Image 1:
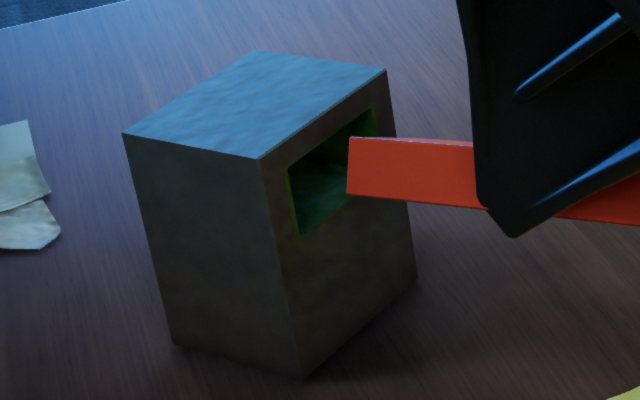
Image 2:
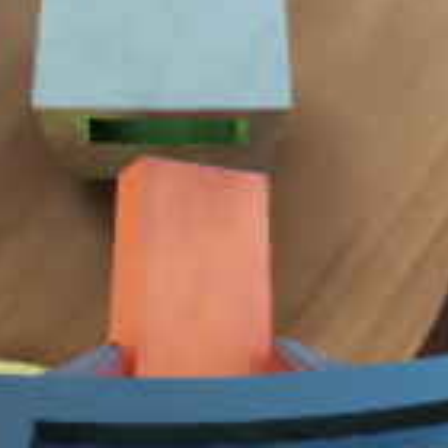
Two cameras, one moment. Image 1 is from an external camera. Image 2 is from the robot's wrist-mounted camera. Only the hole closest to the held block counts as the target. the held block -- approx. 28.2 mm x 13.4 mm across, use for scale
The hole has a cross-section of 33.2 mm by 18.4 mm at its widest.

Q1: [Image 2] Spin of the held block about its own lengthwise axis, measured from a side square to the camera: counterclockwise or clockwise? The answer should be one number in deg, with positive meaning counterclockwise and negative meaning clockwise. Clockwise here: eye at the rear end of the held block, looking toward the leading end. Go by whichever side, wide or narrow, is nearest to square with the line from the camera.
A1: -27
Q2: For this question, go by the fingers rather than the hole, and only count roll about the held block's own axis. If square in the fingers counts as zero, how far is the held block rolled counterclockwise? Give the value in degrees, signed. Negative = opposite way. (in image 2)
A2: -28
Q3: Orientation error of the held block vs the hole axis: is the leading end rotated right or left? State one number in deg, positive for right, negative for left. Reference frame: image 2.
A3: +1
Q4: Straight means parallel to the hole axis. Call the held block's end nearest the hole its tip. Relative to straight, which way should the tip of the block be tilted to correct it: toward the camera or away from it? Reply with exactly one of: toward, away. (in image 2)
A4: toward
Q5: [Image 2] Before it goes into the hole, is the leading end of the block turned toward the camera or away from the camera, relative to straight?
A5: away
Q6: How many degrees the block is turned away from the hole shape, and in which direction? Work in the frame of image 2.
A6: 26° clockwise
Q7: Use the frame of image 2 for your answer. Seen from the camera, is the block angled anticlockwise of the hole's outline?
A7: No
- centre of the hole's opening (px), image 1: (336, 171)
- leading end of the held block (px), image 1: (384, 165)
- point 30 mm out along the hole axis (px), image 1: (442, 192)
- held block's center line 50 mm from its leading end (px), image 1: (568, 182)
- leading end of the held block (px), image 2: (192, 175)
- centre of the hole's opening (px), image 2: (162, 132)
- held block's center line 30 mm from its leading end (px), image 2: (191, 314)
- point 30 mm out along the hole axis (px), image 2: (160, 271)
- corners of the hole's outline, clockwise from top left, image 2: (79, 118), (244, 118), (238, 143), (88, 142)
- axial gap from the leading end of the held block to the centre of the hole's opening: 9.5 mm
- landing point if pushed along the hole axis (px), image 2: (192, 132)
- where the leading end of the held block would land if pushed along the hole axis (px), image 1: (351, 159)
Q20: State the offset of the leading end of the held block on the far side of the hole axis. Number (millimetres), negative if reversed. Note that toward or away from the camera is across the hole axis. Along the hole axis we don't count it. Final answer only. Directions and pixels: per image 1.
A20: +5.4
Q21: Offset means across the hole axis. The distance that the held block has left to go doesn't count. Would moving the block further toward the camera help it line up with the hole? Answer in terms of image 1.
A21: Yes
